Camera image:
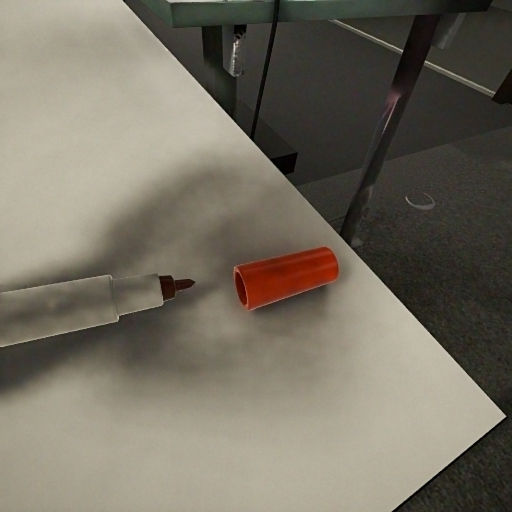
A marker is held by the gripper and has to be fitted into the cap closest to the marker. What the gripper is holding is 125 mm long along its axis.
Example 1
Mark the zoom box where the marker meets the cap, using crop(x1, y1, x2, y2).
crop(100, 190, 270, 360)
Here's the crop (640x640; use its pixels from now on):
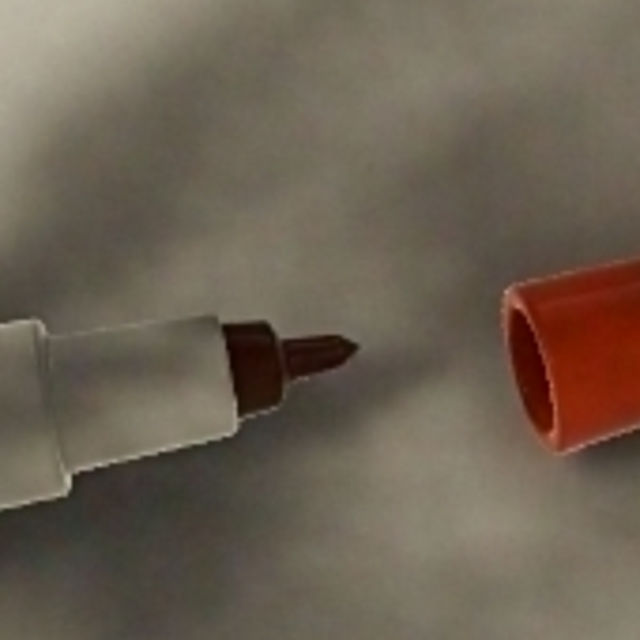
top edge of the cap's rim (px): (513, 308)
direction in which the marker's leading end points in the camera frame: [0.92, -0.16, 0.36]
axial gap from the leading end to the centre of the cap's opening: 14.1 mm
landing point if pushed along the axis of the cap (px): (507, 308)
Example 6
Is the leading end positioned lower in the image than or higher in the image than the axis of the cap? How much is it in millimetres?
6.3 mm higher
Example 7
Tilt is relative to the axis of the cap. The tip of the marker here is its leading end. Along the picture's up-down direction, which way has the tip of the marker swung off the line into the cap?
Downward
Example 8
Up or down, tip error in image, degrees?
Down 3.7°
